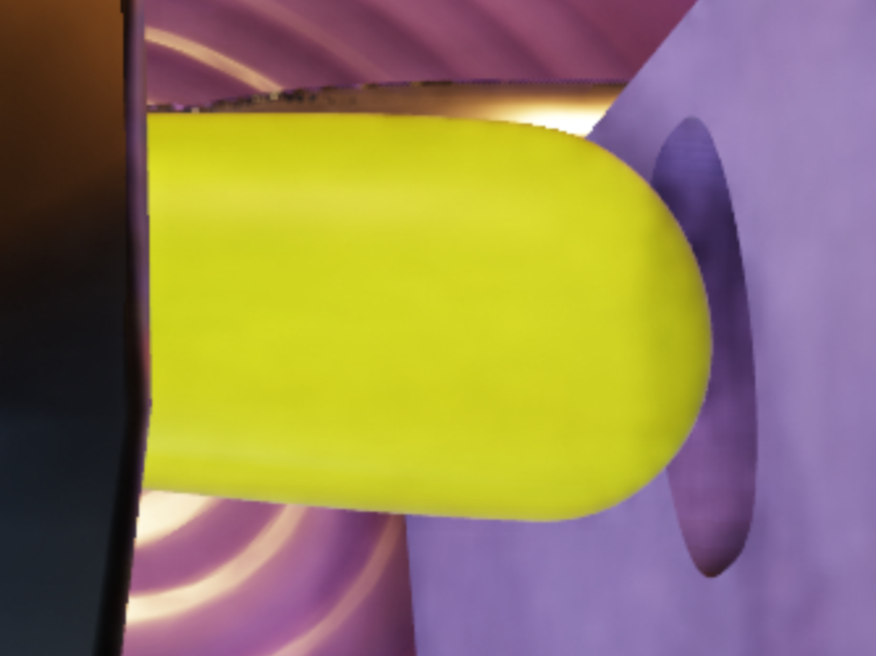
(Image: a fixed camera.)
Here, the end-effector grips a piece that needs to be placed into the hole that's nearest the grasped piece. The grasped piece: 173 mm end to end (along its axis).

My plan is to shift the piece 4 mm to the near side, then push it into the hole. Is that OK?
Not yet. That move goes the wrong way. Move the piece 4 mm to the far side. Then guide it straight in.
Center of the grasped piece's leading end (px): [705, 325]
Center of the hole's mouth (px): [699, 341]
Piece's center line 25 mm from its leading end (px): [275, 301]
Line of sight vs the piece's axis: 67 degrees
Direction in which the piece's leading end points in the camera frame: [0.91, 0.10, 0.41]
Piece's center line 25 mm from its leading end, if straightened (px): [278, 295]
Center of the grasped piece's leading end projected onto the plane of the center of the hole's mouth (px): [727, 326]
